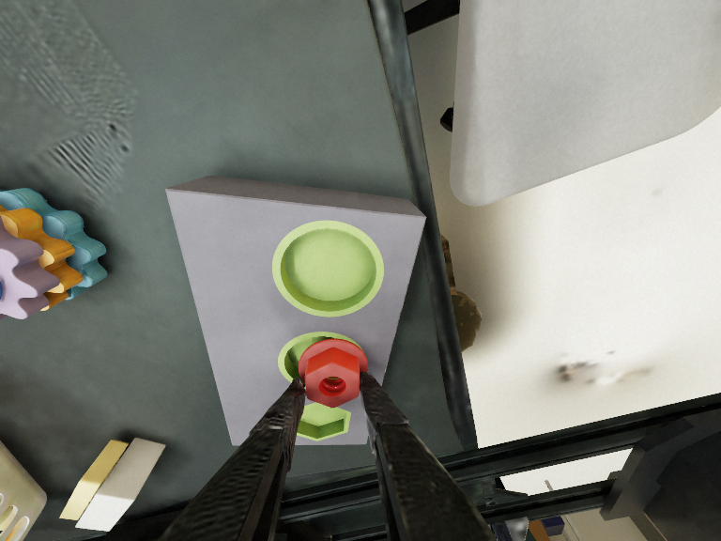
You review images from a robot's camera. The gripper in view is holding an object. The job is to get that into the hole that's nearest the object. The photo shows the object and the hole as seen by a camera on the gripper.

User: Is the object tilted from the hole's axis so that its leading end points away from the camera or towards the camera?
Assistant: Away
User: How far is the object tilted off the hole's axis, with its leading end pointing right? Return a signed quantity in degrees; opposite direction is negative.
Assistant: +1
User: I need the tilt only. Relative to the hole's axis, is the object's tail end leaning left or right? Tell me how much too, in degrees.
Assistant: Left, 1 degree
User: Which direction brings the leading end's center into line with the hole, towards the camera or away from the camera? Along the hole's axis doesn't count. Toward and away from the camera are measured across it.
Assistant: Away
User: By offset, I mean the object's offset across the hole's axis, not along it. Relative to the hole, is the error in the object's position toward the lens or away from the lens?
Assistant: Toward the lens
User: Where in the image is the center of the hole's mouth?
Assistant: (322, 364)
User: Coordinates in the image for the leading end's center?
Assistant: (333, 365)
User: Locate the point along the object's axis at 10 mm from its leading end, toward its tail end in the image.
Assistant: (332, 381)
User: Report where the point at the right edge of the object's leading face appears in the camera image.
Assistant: (367, 366)
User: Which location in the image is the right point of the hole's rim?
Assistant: (359, 364)
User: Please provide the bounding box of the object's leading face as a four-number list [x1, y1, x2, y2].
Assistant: [298, 337, 367, 391]
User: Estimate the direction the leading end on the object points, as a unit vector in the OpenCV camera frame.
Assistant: [-0.07, -0.37, 0.93]
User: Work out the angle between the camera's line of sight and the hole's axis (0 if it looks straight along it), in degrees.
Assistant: 51 degrees
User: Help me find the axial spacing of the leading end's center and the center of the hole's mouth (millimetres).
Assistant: 2.2 mm
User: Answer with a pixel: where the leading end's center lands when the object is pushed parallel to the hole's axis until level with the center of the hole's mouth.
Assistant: (333, 362)
